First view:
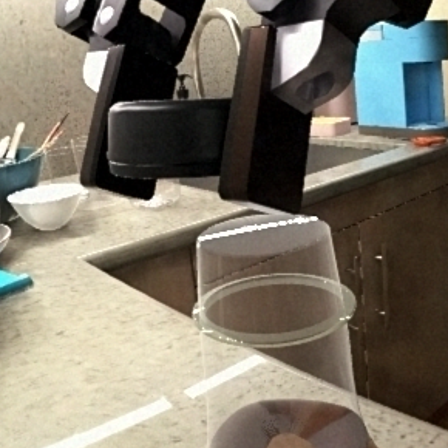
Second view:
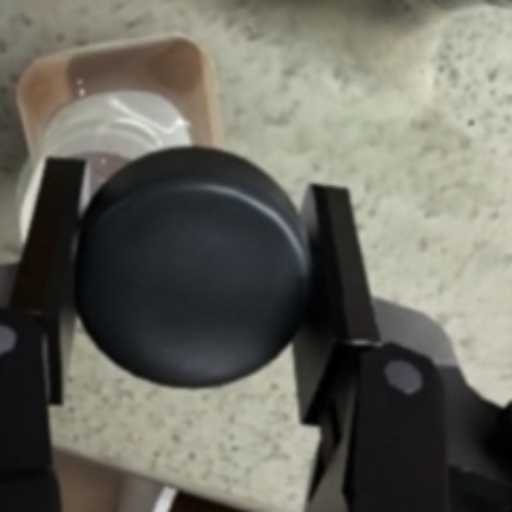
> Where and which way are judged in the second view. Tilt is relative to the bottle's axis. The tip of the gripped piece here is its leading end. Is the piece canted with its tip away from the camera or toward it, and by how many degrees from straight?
Tip toward the camera, 6°
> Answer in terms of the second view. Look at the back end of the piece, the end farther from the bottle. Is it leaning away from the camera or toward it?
Away
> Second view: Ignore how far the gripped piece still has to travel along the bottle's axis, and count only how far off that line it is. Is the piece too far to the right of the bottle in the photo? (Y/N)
Y
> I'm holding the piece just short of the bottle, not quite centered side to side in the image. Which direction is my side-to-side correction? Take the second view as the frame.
Leftward.
